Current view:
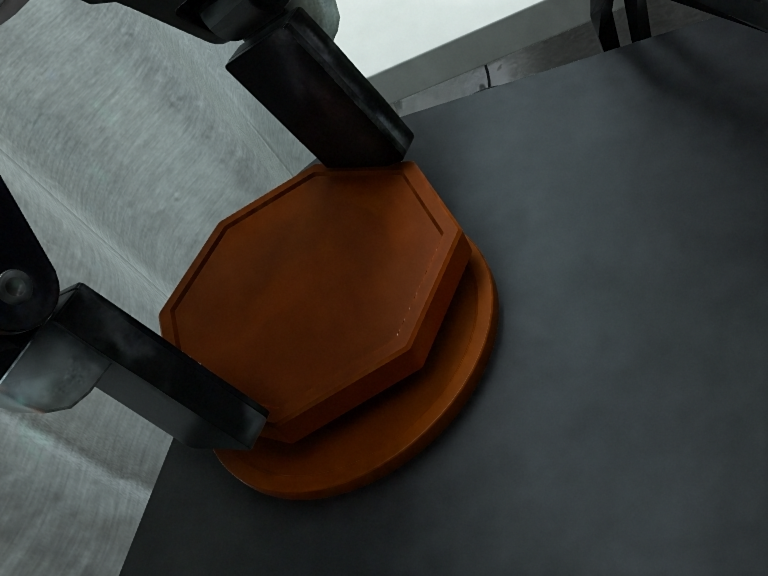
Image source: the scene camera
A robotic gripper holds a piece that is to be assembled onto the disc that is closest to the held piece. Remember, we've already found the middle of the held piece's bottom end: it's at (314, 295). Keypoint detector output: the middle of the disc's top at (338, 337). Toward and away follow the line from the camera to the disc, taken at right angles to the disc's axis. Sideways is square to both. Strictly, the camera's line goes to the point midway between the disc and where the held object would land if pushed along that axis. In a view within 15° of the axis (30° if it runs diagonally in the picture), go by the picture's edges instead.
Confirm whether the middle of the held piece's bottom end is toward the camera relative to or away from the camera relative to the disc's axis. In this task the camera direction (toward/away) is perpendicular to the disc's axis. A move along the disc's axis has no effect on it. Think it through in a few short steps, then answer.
Lower end at (314, 295), disc at (338, 337)
Gap along the axis ≈ 5.7 mm
Pushed straight on, it lands at (328, 311)
Its miss has a component of 26.2 px away from the camera
Scale that way ≈ 3.08 px/mm
Offset = 26.2 / 3.08 = 8.5 mm
Answer: Away

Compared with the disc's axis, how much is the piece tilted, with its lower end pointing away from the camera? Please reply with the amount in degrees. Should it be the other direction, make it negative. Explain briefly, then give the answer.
If it were straight, the piece would be seen about 53° from end-on
It's seen about 49° from end-on
Its tail end leans 53 - 49 = 4° toward the camera, so its lower end points away from the camera
Answer: 4

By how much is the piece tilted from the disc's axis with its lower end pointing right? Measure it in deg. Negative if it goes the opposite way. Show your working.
Lower end at (314, 295)
10 mm back along its center line: (290, 264)
If it were straight, that would be at (287, 264)
The difference has a component of 2.1 px right
At about 5.1 px/mm, that's 2.1 / 5.1 = 0.4 mm
Its tail end leans asin(0.4 / 10) = 2° that way, so its lower end points left
Answer: -2

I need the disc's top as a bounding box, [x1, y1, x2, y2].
[203, 215, 493, 491]

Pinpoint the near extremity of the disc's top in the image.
(423, 435)

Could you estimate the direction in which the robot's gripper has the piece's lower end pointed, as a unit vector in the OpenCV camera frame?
[0.40, 0.60, 0.69]

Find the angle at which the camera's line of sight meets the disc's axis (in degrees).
49

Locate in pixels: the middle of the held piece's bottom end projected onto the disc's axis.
(323, 320)
